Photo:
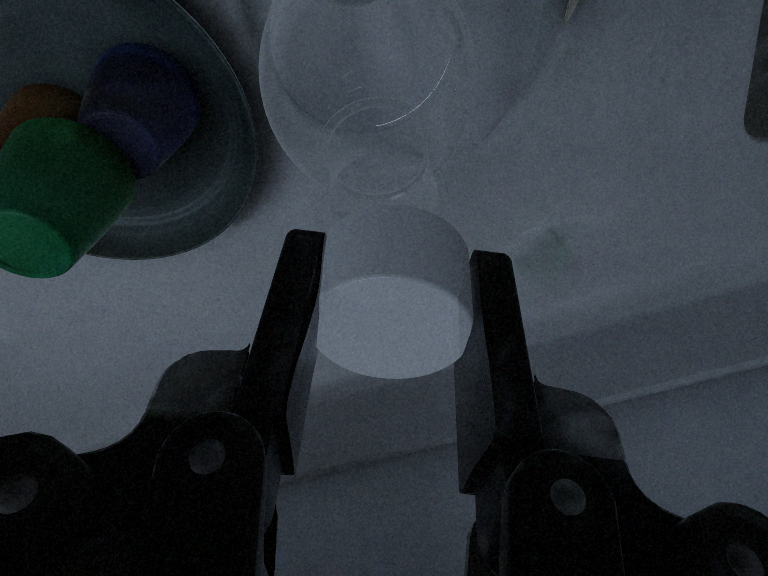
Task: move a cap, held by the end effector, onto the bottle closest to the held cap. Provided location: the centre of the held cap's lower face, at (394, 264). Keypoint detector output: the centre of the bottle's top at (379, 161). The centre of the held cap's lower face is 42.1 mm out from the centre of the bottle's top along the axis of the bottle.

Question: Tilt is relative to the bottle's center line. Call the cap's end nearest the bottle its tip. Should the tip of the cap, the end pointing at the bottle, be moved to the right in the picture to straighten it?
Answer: No
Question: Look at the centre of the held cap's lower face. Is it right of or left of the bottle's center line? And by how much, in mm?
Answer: 0 mm
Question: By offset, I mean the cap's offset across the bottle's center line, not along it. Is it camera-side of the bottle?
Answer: Yes.
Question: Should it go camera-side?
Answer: No.
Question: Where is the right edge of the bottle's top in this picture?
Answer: (441, 152)
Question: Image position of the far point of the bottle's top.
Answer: (385, 212)
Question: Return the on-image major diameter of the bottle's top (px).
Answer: 126 px
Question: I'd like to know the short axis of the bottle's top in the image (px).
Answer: 111 px
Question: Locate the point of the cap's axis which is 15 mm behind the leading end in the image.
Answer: (390, 322)
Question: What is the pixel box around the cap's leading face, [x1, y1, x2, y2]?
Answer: [320, 204, 468, 311]
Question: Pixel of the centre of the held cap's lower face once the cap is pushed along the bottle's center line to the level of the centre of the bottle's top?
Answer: (379, 154)
